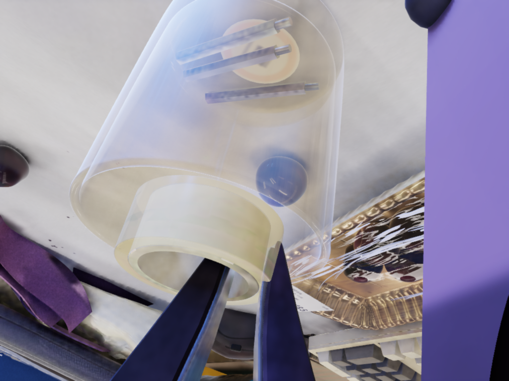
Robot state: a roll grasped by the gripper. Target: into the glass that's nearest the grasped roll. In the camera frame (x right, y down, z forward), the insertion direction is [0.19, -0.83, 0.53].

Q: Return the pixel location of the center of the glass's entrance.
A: x=199, y=237
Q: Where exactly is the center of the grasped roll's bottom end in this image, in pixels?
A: x=209, y=217
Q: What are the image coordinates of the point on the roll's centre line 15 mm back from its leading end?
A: x=195, y=268
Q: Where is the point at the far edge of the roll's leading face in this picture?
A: x=201, y=246
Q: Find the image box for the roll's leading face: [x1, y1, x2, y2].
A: [135, 174, 284, 251]
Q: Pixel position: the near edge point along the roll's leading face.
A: x=220, y=180
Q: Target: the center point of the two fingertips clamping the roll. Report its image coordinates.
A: x=256, y=239
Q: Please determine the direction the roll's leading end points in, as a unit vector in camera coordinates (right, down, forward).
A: [0.19, -0.83, 0.52]
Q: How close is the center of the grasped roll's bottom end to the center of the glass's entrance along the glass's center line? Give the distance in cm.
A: 0.12 cm
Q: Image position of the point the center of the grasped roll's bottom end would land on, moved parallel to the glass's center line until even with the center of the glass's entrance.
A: x=210, y=214
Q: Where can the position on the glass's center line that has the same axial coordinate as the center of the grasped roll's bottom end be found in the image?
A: x=198, y=240
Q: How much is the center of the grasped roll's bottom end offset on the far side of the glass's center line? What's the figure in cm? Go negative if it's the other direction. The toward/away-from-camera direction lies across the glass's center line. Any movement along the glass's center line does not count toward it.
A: -1.68
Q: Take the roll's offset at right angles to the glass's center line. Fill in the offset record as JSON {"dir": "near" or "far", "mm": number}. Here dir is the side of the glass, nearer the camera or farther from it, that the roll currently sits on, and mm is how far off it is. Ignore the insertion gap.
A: {"dir": "near", "mm": 16.8}
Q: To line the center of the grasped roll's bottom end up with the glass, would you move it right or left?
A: left
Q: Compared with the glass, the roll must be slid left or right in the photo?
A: Left
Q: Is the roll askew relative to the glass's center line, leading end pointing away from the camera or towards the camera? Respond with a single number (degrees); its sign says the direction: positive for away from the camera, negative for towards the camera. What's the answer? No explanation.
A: -1
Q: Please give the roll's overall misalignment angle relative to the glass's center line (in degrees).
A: 1°
